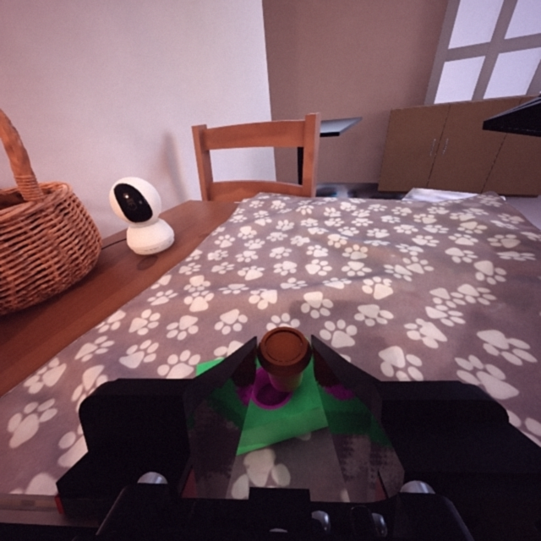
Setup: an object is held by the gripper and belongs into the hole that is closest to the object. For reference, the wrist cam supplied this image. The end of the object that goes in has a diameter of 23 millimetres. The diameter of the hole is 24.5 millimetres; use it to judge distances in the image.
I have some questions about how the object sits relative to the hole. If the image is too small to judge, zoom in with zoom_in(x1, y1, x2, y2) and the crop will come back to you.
zoom_in(230, 320, 350, 440)
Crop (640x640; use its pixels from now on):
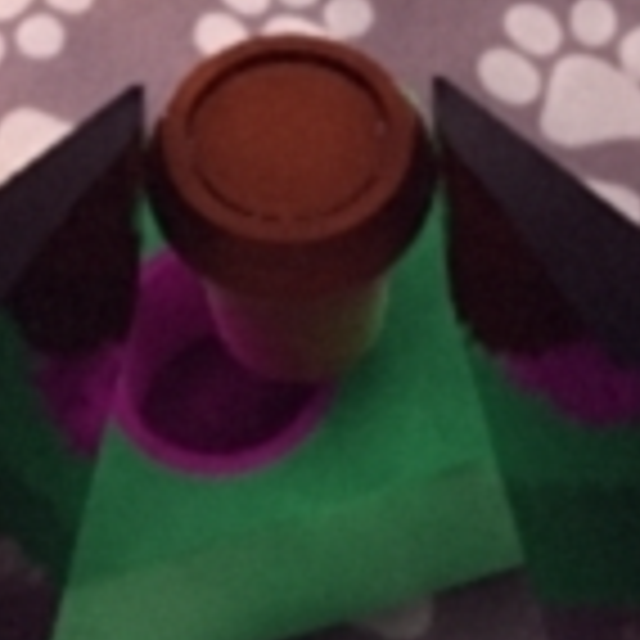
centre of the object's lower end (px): x=299, y=305
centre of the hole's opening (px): x=219, y=344
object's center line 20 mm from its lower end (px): x=291, y=201
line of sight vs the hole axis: 29°
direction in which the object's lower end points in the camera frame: [0.08, 0.83, 0.55]
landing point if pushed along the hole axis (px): x=300, y=315
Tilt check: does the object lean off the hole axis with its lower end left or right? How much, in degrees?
1° left
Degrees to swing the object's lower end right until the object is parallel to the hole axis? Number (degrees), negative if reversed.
1
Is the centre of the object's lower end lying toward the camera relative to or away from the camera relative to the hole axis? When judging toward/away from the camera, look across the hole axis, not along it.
away
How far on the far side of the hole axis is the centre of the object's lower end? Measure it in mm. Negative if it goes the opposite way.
1.9
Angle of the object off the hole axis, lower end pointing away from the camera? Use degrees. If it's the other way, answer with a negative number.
-1
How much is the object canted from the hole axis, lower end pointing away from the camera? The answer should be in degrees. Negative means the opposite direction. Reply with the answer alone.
-1
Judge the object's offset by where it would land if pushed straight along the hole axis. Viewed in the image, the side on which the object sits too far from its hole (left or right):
Right
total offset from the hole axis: 10.0 mm
